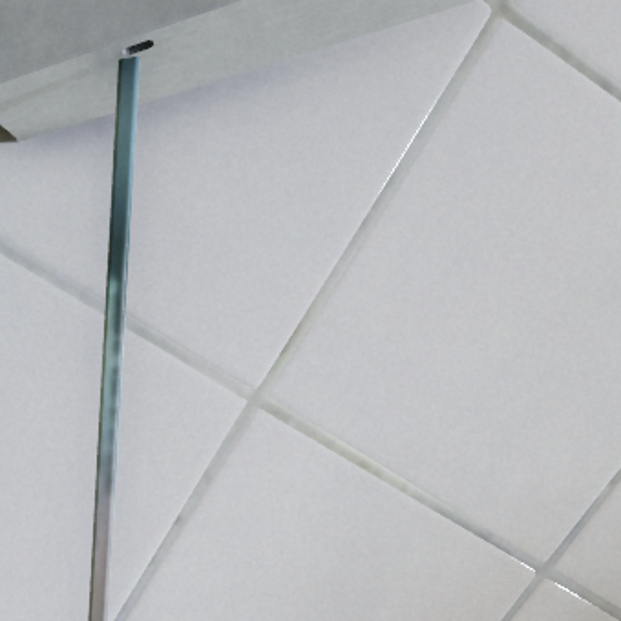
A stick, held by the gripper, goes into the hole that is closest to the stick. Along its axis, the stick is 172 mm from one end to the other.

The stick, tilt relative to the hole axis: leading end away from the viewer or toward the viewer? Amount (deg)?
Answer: Away, 12 deg

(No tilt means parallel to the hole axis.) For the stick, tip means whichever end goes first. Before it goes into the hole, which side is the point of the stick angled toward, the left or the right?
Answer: It's angled toward the right.

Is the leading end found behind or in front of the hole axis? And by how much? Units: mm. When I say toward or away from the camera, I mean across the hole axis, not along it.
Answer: Behind, 1.7 mm

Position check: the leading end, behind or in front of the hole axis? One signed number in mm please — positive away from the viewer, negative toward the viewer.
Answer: 1.7

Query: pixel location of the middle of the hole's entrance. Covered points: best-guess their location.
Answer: [138, 47]

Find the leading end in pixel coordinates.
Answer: [129, 61]

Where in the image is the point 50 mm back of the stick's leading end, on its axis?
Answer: [115, 311]

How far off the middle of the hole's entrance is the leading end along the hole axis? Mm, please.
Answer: 1.3 mm

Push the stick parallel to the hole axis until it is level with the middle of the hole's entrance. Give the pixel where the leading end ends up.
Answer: [128, 54]
